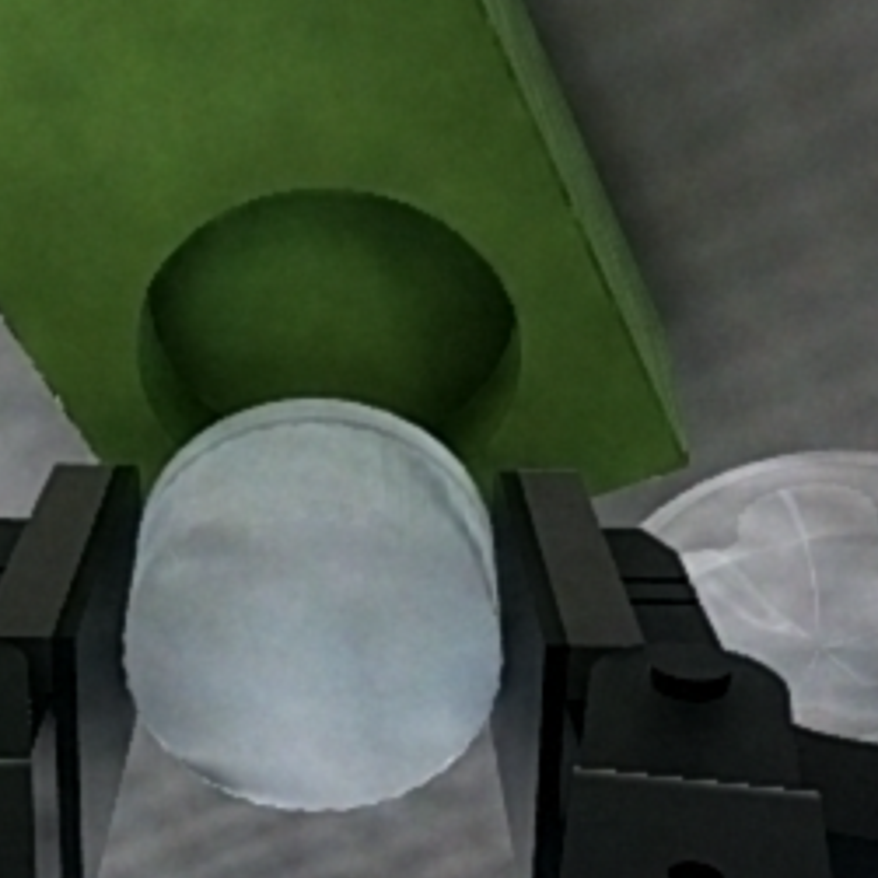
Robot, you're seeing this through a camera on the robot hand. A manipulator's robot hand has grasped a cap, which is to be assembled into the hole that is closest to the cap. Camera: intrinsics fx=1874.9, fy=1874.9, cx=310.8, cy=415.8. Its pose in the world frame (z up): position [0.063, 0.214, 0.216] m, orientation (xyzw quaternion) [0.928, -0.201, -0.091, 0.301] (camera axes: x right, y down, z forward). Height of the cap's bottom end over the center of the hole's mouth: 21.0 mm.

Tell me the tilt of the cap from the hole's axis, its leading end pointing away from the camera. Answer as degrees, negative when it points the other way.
8.2
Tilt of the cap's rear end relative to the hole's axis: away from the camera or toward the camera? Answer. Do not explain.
Toward
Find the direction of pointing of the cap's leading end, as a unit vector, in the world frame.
[-0.07, -0.12, -0.99]
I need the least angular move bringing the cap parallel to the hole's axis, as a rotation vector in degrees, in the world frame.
[7, -4, 0]
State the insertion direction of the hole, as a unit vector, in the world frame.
[0.00, 0.00, -1.00]
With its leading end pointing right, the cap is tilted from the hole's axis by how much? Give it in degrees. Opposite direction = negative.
-0.4
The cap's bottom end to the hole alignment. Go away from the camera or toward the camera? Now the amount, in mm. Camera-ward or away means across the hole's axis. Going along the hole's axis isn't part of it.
6.0 mm toward
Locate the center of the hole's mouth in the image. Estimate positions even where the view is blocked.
[327, 359]
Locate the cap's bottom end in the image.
[315, 557]
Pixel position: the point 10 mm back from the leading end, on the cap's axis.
[311, 624]
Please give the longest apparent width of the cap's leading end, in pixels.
355
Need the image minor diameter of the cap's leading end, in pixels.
302
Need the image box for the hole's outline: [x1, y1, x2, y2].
[136, 189, 521, 509]
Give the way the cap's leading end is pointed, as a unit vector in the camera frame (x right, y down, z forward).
[0.03, -0.48, 0.88]
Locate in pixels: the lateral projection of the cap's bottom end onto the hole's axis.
[317, 503]
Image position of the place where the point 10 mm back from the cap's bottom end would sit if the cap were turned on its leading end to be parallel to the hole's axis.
[309, 637]
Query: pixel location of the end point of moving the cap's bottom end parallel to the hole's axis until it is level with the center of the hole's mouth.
[325, 411]
